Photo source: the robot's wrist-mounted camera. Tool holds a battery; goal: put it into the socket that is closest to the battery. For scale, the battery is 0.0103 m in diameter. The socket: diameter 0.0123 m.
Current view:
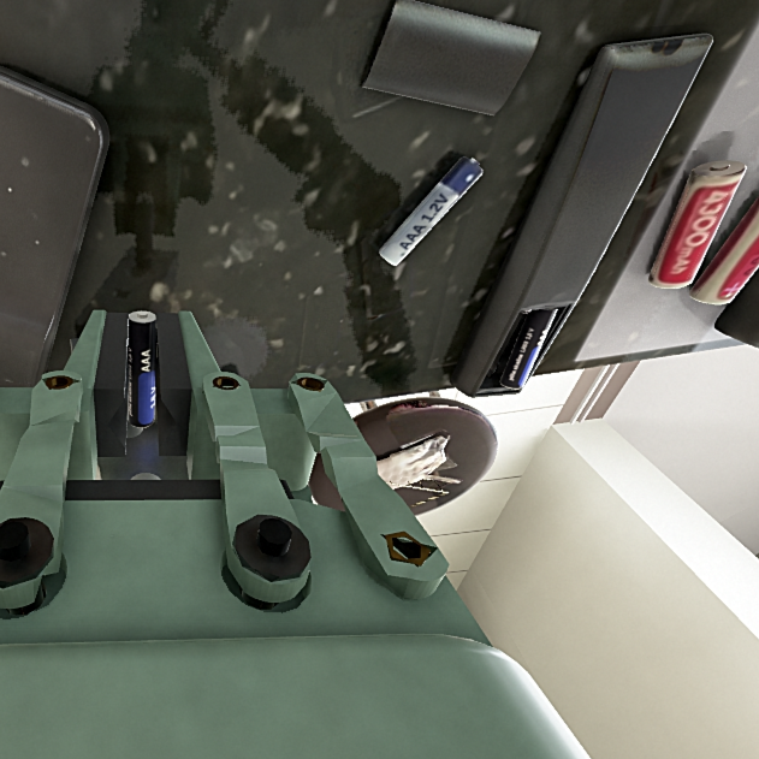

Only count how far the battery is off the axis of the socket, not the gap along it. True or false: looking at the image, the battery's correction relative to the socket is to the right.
False

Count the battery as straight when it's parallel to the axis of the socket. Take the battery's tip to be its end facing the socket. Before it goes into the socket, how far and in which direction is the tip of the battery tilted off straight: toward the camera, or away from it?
7.9° toward the camera

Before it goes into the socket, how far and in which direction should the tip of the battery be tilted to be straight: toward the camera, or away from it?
7.9° away from the camera
